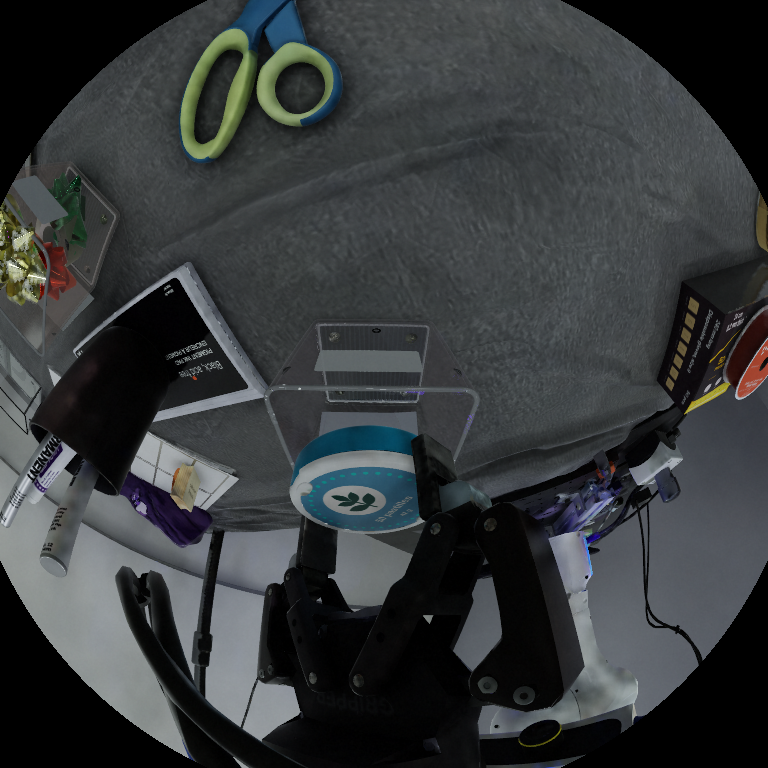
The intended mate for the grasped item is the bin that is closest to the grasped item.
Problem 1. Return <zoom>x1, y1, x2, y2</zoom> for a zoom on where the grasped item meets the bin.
<zoom>260, 150, 710, 600</zoom>
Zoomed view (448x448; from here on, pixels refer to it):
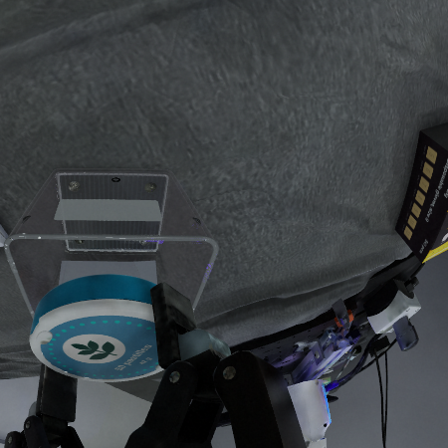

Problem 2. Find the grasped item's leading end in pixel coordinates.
(108, 320)

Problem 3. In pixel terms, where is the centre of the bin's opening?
(110, 301)

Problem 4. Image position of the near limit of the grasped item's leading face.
(109, 271)

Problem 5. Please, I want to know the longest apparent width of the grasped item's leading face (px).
140

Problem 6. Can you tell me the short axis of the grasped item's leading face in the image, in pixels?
81

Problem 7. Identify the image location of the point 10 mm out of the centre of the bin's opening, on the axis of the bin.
(110, 317)

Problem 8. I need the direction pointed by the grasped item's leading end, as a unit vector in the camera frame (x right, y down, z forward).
[-0.04, -0.62, 0.78]

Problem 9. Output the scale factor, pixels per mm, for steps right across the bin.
1.8

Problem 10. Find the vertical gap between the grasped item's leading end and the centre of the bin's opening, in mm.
12

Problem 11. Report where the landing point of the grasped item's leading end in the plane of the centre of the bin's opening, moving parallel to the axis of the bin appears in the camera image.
(109, 301)

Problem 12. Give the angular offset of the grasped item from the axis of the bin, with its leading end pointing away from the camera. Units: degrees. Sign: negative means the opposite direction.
+5

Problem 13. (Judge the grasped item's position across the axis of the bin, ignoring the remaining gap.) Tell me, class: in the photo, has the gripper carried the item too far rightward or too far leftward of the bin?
It has carried it too far leftward.

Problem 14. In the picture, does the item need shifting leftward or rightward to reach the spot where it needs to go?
It needs shifting rightward.

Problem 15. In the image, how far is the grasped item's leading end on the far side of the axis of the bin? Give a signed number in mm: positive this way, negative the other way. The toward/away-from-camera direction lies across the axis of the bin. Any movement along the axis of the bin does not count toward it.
0
